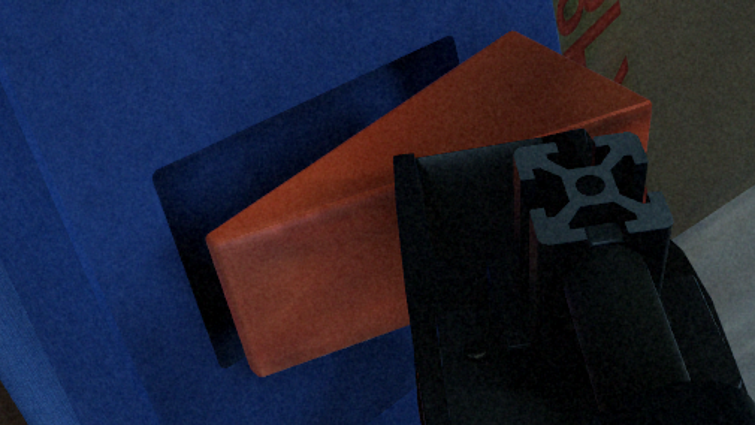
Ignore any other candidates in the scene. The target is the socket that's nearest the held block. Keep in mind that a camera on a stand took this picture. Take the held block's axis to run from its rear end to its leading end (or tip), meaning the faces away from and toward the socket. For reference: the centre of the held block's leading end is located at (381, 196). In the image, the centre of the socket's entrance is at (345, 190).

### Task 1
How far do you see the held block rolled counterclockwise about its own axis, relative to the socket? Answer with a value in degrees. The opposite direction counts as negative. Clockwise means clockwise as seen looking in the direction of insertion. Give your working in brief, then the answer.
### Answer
Across its leading end, its midline runs from (225, 309) to (512, 102)
Matched to the socket, that would run from (219, 283) to (511, 127)
So it's rolled about 10° counterclockwise
Answer: 10
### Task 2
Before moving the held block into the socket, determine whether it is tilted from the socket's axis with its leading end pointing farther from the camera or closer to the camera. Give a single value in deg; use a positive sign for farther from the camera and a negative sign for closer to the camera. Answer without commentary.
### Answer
-10
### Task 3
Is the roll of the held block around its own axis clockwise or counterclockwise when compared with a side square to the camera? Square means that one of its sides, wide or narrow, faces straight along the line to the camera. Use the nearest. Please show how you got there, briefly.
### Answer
Across its leading end, its midline runs from (225, 309) to (512, 102)
Square to the camera, that would run from (272, 354) to (492, 37)
So it's rolled about 31° clockwise
Answer: clockwise
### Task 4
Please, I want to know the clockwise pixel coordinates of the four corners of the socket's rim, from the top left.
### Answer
(146, 174), (452, 33), (490, 201), (222, 371)
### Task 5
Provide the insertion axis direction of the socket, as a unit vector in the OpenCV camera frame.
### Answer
[-0.70, -0.16, 0.70]
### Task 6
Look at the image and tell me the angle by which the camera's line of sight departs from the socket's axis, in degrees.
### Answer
39°
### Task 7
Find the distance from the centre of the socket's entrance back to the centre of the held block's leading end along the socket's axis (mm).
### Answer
8.2 mm
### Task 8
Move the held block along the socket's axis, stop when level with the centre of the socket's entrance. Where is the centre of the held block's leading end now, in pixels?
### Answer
(347, 190)
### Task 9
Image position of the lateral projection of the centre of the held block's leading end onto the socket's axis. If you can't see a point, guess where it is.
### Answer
(380, 196)
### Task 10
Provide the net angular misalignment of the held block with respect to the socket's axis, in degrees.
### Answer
23°
